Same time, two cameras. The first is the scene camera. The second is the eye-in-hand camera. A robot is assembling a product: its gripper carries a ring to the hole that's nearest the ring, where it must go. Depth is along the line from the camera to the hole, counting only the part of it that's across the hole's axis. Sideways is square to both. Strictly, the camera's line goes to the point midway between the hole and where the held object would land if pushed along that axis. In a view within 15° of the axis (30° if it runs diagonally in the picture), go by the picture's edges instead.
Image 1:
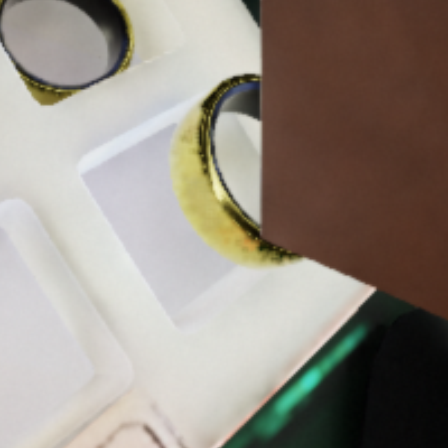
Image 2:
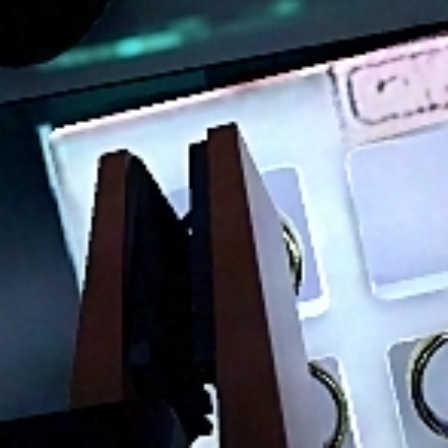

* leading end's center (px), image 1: (248, 181)
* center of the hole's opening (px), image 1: (201, 203)
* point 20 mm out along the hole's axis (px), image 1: (288, 162)
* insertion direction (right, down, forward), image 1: [-0.50, 0.21, 0.84]
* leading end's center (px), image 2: (236, 261)
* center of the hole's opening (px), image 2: (240, 253)
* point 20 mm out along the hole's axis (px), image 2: (234, 267)
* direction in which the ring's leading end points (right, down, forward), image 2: [0.18, -0.25, 0.95]
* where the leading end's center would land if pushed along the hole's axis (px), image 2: (239, 253)
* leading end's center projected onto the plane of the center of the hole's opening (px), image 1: (201, 203)

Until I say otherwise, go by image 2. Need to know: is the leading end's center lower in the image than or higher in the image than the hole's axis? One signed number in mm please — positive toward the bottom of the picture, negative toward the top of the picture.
0

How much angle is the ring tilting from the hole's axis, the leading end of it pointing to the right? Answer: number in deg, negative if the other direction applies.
5

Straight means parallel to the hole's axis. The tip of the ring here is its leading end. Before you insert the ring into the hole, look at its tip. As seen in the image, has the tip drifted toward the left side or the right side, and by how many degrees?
The right side, 5 degrees

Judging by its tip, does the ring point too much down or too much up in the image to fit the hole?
up

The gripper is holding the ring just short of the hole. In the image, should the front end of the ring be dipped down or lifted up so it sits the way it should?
down
